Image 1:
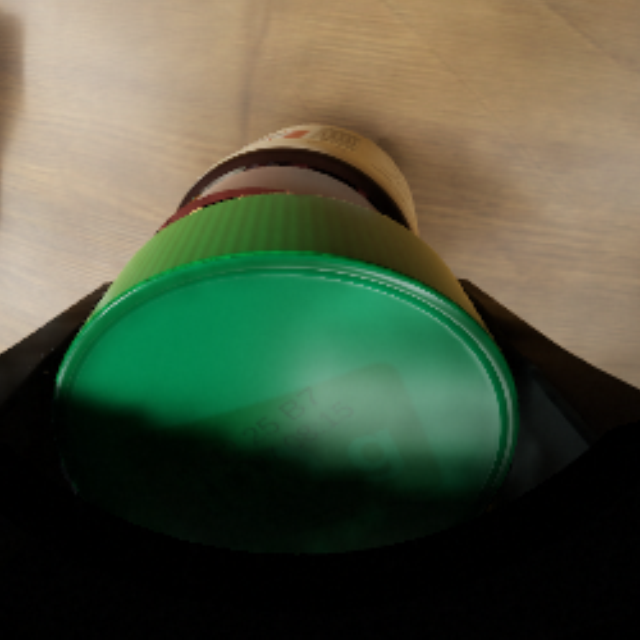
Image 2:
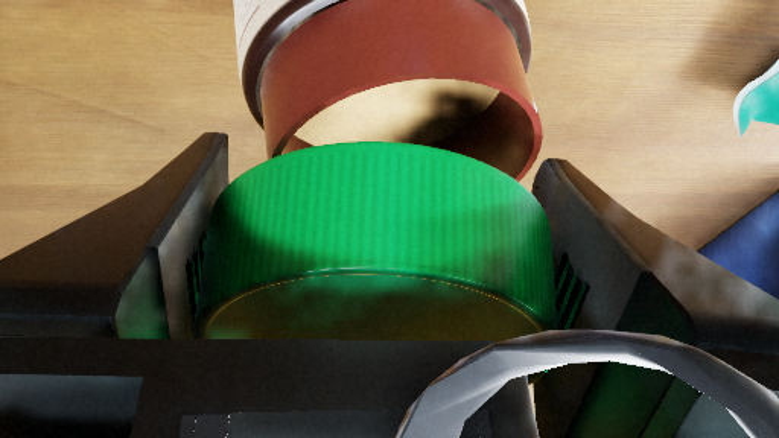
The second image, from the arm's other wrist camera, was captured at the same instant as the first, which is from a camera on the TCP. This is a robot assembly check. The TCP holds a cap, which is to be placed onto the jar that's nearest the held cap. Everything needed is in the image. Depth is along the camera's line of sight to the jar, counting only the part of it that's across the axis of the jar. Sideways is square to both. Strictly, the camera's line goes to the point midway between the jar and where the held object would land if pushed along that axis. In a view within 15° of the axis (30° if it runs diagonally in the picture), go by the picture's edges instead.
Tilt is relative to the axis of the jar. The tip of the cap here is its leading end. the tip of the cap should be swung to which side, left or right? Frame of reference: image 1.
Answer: right
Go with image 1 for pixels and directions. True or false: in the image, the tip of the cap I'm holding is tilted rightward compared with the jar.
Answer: False
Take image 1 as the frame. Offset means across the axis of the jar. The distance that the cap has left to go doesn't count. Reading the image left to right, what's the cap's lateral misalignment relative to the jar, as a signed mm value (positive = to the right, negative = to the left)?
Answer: +8.3 mm
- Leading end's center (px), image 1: [286, 377]
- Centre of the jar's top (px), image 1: [263, 323]
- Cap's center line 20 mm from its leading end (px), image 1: [284, 453]
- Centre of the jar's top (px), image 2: [407, 165]
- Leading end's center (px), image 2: [379, 244]
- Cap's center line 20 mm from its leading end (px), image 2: [376, 335]
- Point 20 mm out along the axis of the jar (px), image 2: [423, 245]
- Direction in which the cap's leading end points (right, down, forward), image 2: [0.03, -0.84, 0.54]
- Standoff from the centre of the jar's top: 18.7 mm
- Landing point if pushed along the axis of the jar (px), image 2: [366, 168]
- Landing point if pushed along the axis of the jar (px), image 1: [305, 328]
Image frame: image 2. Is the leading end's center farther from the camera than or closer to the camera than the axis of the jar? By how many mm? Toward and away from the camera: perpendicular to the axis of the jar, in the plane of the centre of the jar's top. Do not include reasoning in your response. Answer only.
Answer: Closer, 1.8 mm
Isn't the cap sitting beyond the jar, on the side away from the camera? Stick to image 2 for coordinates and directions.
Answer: No
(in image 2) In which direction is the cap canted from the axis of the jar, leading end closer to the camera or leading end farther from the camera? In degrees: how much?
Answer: Farther, 3.0°
